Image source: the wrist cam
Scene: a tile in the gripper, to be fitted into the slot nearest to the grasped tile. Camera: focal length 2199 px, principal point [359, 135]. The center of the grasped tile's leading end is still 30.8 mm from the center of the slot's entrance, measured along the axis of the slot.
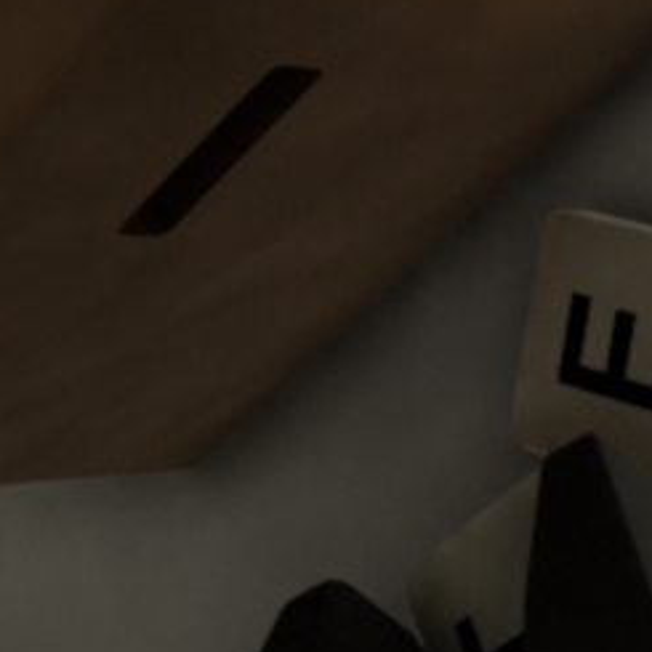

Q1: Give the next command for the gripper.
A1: Swing the tile's rear end 7° right, pivoting on its leading end. Twist it 9° clockwise, as seen from its rear end. Move the tile 0.60 cm left and 0.61 cm towards the camera. Then push it straight in.
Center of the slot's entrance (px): [217, 154]
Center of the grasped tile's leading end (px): [497, 511]
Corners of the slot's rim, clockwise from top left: [274, 64], [326, 70], [164, 236], [111, 235]
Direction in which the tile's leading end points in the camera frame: [-0.31, -0.84, 0.45]
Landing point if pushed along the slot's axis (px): [308, 150]
